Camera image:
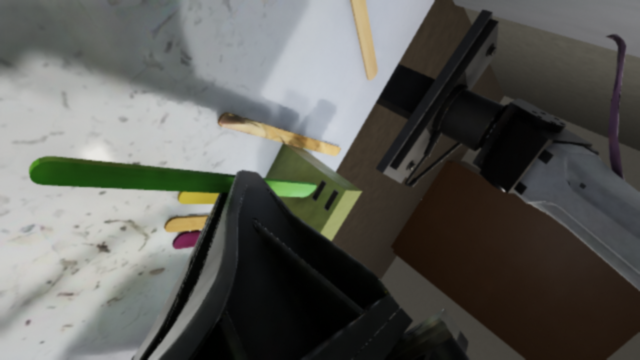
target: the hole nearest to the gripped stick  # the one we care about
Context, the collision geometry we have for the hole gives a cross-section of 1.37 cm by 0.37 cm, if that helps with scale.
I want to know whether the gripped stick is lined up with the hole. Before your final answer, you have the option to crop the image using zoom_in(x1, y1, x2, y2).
zoom_in(260, 150, 360, 250)
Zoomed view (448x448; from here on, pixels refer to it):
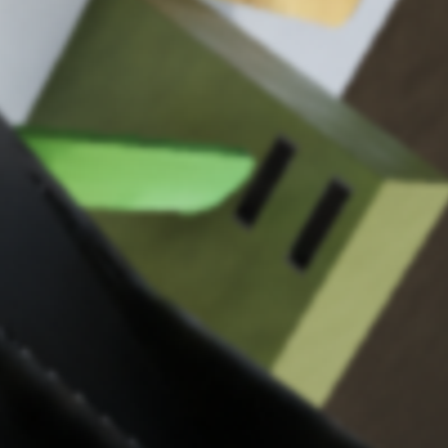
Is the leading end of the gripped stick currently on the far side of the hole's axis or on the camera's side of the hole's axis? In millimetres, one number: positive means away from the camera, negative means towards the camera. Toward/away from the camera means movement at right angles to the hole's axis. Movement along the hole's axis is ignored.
0.7
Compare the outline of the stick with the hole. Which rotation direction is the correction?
Counterclockwise
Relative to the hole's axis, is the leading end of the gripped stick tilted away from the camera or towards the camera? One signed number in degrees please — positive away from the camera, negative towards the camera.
1.3
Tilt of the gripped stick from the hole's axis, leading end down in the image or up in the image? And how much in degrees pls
down, 0.9°
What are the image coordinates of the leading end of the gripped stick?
(234, 181)
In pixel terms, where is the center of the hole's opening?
(264, 182)
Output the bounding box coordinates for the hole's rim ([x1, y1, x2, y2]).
[234, 136, 296, 228]
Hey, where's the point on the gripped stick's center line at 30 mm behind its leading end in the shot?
(105, 171)
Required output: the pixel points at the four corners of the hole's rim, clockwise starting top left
(278, 136), (296, 150), (251, 228), (234, 214)
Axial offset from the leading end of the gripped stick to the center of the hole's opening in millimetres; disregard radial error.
6.8 mm
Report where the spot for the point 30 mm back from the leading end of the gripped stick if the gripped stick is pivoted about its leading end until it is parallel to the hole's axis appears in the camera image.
(100, 174)
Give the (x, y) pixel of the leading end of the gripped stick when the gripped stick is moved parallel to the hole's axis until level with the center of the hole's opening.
(260, 182)
